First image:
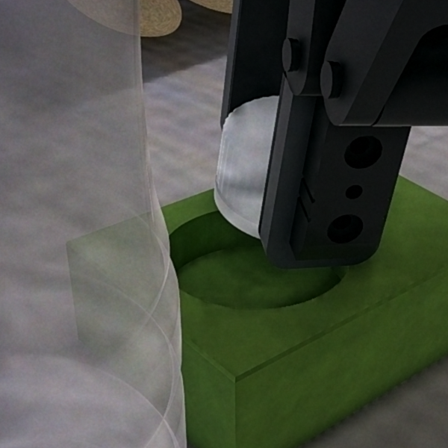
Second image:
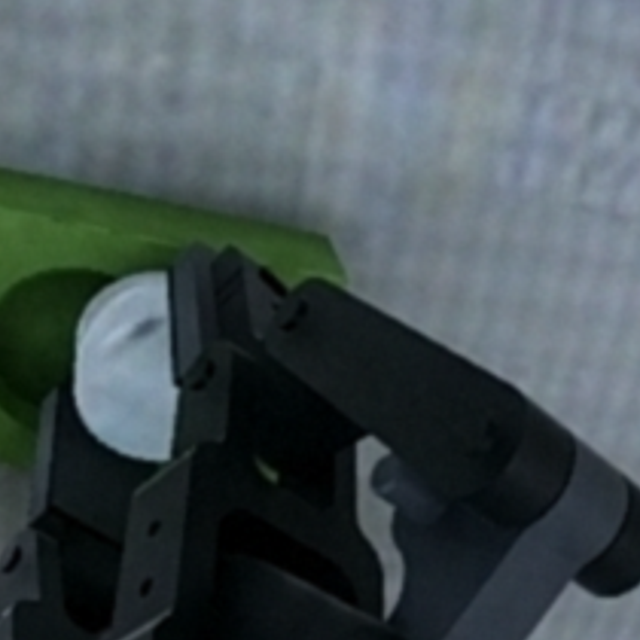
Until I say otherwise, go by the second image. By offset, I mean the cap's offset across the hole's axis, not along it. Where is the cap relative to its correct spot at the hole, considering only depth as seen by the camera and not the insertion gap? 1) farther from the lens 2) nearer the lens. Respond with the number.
2

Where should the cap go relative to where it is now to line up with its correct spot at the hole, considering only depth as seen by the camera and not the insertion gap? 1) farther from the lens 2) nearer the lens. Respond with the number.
1

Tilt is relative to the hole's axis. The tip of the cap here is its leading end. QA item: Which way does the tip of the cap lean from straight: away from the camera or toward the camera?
The tip leans 8° toward the camera.

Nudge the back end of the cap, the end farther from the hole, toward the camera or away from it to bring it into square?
Toward the camera

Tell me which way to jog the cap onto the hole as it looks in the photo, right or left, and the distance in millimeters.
Left, 16 millimeters
